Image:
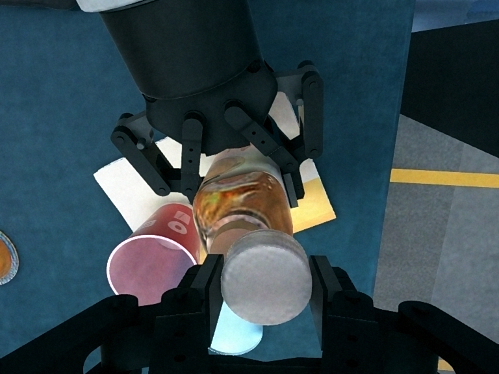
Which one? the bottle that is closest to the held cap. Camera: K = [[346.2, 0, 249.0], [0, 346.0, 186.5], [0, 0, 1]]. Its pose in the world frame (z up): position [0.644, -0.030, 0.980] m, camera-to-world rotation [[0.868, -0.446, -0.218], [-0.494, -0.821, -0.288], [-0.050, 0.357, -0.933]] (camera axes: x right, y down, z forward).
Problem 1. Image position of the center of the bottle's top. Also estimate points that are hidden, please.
(239, 255)

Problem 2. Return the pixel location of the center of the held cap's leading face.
(266, 267)

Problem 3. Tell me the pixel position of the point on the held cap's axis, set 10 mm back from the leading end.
(266, 278)

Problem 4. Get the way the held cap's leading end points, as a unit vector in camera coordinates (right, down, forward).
[0.05, -0.29, 0.96]

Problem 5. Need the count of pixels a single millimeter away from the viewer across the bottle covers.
1.6

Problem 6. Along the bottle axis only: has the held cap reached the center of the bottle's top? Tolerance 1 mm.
no

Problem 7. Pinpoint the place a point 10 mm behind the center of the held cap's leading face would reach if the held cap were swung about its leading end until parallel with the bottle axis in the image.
(266, 280)

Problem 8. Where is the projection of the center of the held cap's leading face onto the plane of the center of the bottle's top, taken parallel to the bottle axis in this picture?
(266, 240)

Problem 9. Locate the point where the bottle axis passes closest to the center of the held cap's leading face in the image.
(235, 283)

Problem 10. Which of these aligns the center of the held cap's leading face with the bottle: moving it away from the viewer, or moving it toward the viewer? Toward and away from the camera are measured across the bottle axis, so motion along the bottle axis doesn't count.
away

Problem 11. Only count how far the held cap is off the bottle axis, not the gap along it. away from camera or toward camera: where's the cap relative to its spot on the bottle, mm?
toward camera, 10.5 mm

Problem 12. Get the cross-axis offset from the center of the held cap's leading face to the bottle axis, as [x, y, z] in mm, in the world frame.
[-17.5, -1.1, 0.0]

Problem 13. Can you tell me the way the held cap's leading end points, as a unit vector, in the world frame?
[-0.03, -0.06, -1.00]

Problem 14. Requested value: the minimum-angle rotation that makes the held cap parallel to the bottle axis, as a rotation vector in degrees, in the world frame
[4, -2, 0]

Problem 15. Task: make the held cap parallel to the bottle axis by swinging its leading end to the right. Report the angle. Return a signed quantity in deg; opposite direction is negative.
0

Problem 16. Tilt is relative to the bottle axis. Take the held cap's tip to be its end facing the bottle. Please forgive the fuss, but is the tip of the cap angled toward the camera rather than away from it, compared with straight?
No
